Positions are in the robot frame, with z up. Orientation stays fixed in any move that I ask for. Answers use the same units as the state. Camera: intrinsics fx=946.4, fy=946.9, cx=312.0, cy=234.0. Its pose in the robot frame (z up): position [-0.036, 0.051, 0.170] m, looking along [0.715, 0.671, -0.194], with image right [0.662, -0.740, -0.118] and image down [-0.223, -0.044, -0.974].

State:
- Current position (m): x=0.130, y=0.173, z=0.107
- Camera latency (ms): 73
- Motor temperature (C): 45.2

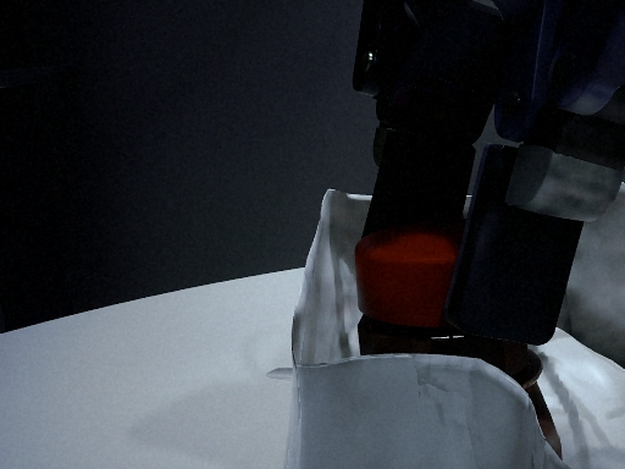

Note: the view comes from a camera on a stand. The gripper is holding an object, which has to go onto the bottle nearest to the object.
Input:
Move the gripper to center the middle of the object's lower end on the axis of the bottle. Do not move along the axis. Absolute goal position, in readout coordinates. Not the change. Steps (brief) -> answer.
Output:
Now at x=0.130, y=0.173, z=0.107
Move by x=-0.003, y=0.002, z=0.000
x: 0.130 - 0.003 = 0.127
y: 0.173 + 0.002 = 0.175
z: 0.107 + 0.000 = 0.107
Final answer: x=0.127, y=0.175, z=0.107
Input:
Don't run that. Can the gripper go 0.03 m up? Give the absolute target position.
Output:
x=0.130, y=0.173, z=0.137
